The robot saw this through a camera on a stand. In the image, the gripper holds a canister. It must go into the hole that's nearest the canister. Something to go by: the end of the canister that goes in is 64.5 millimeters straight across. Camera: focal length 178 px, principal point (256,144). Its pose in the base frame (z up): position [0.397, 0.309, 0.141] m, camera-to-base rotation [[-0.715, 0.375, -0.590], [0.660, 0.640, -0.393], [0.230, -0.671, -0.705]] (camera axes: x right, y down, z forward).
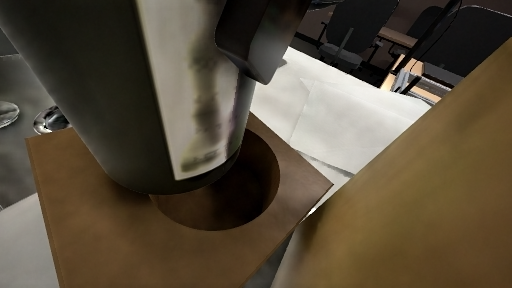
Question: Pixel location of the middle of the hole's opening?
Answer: (219,163)
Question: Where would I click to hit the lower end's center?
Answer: (178,140)
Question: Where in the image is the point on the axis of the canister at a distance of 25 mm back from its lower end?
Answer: (173,99)
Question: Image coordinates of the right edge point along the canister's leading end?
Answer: (239,140)
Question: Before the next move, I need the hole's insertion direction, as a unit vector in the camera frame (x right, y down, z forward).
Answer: [-0.23, 0.67, 0.70]
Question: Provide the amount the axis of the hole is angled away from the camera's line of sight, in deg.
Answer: 36.6
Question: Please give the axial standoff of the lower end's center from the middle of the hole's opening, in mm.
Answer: 1.9
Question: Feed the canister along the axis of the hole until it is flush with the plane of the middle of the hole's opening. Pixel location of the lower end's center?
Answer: (179,142)
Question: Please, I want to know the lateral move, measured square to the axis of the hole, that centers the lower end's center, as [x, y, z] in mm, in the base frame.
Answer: [-9.9, 22.0, 0.0]
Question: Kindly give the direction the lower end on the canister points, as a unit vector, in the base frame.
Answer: [-0.02, 0.00, -1.00]
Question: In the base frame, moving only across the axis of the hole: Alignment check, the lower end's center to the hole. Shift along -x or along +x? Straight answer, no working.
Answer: -x
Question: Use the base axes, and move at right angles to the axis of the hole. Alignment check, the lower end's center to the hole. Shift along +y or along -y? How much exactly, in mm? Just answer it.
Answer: 22.0 mm +y
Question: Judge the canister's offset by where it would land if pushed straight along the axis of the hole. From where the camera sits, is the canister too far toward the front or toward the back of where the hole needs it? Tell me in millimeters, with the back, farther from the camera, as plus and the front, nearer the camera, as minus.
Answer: +13.8 mm
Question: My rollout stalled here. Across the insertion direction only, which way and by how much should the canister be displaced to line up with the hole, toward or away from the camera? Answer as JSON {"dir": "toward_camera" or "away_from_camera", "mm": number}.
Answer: {"dir": "toward_camera", "mm": 13.8}
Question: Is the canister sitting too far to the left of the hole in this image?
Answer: Yes
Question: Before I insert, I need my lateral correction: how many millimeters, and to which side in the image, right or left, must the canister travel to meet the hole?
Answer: 19.8 mm, right
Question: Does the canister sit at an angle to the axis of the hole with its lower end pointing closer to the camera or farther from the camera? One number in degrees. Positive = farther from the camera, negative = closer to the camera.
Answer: 0.3
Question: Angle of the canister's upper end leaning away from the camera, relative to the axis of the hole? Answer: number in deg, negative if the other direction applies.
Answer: -0.3
